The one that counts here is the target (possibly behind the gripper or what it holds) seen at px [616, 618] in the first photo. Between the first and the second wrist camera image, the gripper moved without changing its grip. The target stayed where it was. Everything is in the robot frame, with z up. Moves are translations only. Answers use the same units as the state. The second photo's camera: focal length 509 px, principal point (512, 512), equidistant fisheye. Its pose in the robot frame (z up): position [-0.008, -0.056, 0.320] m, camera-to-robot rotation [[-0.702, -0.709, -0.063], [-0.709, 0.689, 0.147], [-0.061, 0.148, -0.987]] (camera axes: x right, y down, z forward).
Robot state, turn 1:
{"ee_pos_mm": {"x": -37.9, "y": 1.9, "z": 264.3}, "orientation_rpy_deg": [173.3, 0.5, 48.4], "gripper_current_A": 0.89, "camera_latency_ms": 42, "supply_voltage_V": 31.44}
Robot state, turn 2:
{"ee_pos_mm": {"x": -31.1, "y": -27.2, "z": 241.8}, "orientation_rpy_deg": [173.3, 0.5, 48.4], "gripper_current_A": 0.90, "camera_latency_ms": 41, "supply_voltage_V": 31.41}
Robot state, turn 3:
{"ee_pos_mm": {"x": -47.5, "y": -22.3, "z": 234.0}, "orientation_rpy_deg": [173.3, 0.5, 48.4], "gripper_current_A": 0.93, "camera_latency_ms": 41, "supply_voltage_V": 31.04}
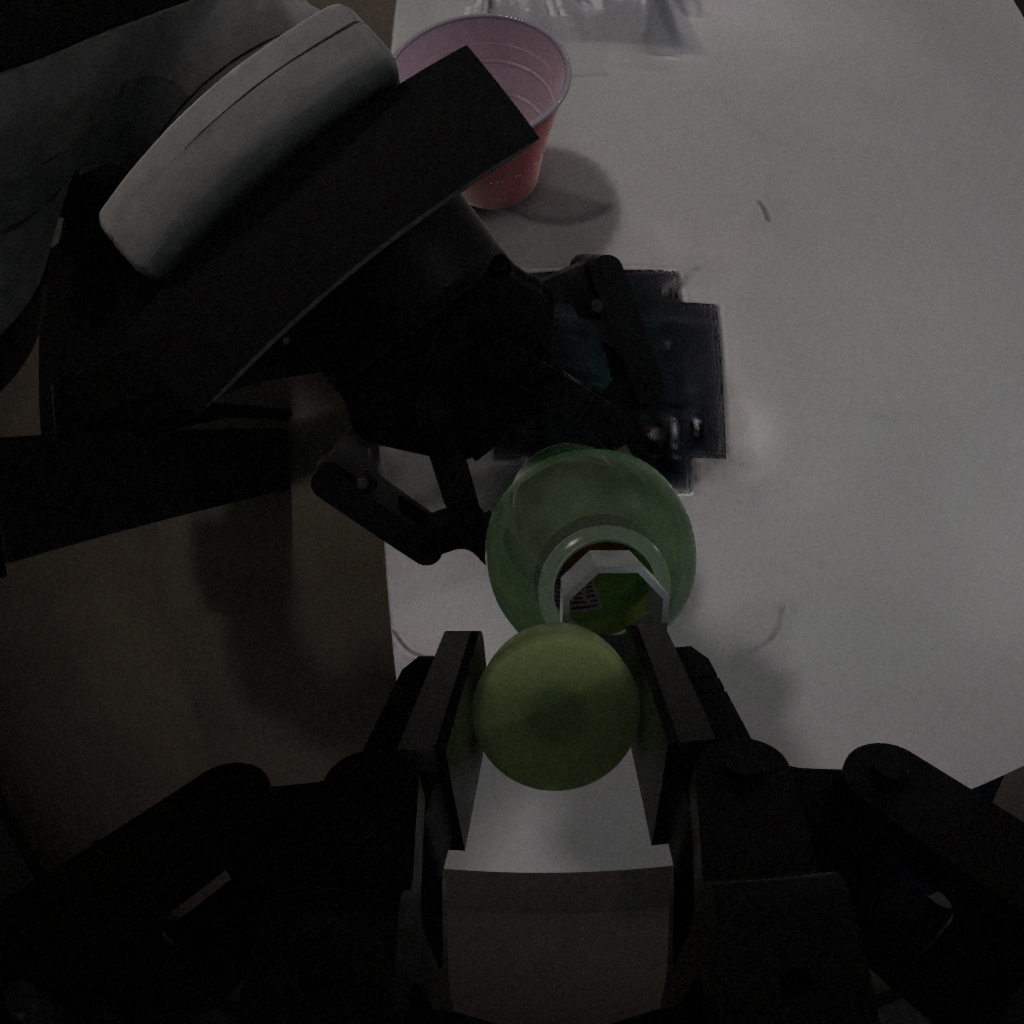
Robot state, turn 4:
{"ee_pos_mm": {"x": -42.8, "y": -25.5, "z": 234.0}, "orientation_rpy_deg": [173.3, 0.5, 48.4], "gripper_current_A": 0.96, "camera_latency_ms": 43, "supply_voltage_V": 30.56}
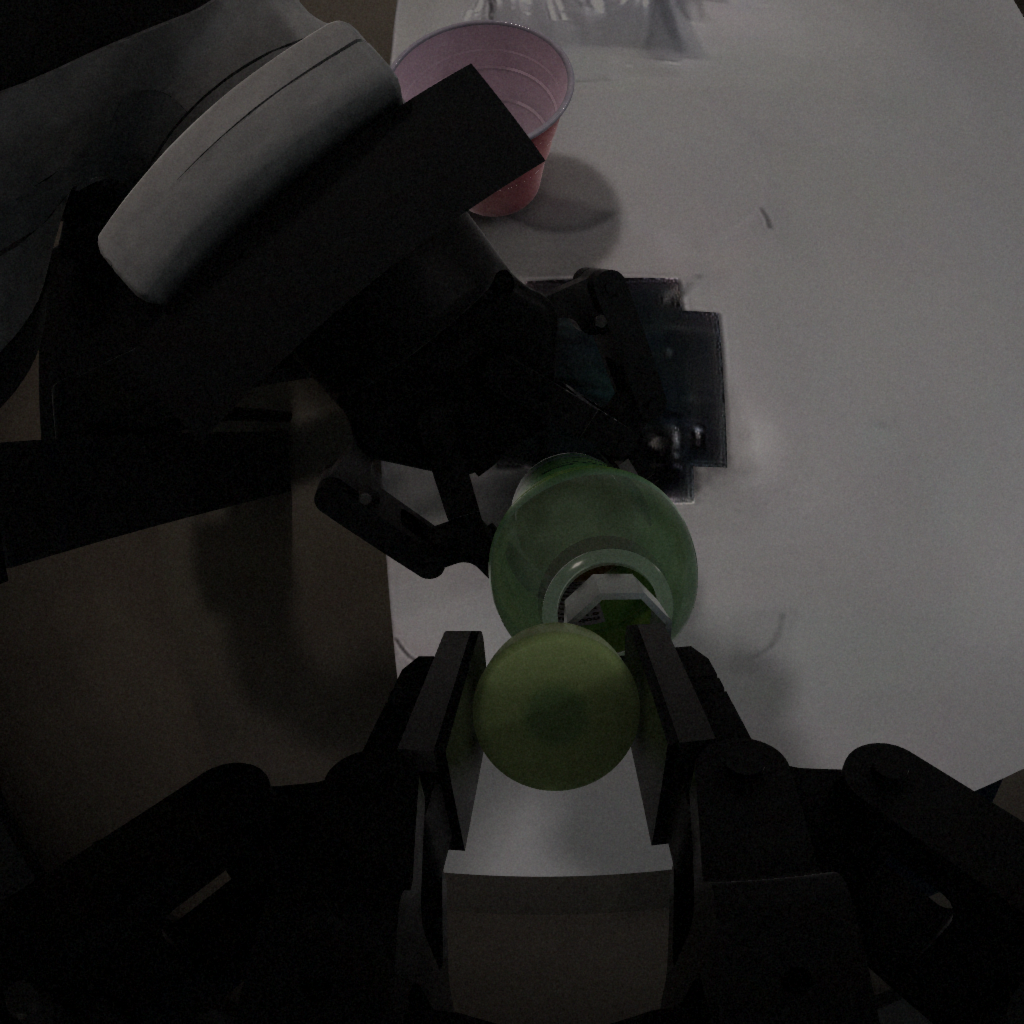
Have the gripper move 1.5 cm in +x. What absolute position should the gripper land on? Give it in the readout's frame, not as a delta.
{"x": -27.8, "y": -25.5, "z": 234.0}
